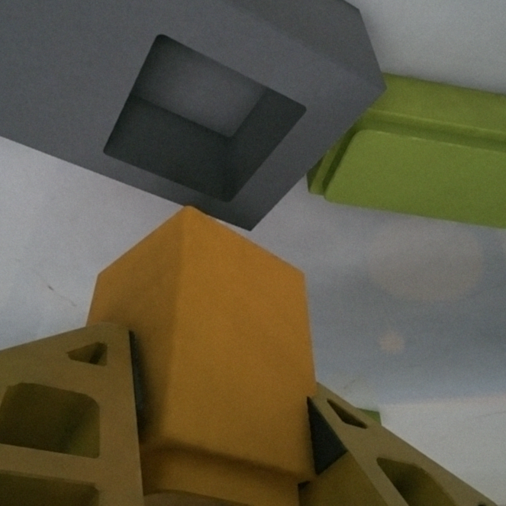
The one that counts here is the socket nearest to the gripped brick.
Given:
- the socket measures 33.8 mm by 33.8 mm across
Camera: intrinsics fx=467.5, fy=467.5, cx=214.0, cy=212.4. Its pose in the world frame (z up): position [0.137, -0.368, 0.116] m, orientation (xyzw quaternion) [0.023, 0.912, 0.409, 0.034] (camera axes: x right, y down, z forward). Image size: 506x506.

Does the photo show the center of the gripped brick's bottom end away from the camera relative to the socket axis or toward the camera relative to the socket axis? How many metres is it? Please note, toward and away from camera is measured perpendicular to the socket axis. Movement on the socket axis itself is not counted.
0.0177 m away
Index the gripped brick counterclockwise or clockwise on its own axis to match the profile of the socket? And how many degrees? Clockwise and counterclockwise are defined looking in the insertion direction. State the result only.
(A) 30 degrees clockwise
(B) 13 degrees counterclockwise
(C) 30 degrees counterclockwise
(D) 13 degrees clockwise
B
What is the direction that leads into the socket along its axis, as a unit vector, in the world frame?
[0.00, 0.00, -1.00]
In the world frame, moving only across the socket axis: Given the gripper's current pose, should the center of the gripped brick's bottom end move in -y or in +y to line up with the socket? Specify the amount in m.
0.0179 m -y
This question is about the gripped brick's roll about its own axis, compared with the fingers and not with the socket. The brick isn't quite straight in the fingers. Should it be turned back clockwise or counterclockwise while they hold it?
It should be turned back counterclockwise, 13 degrees.
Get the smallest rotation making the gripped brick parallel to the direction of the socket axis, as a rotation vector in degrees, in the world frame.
[1, 0, 0]
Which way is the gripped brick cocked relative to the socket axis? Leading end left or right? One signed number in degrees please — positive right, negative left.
0
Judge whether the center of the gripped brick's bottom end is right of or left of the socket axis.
right
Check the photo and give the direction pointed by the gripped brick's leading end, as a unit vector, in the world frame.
[0.01, -0.01, -1.00]
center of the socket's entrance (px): (199, 131)
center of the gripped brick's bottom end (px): (199, 274)
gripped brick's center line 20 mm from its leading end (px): (193, 365)
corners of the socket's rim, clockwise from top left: (158, 31), (309, 107), (228, 203), (101, 153)
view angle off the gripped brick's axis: 57 degrees
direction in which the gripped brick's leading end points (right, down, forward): [0.04, -0.75, 0.66]
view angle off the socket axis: 39 degrees
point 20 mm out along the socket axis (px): (192, 198)
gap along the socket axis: 0.0252 m
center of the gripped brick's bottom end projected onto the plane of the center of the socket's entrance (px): (206, 189)
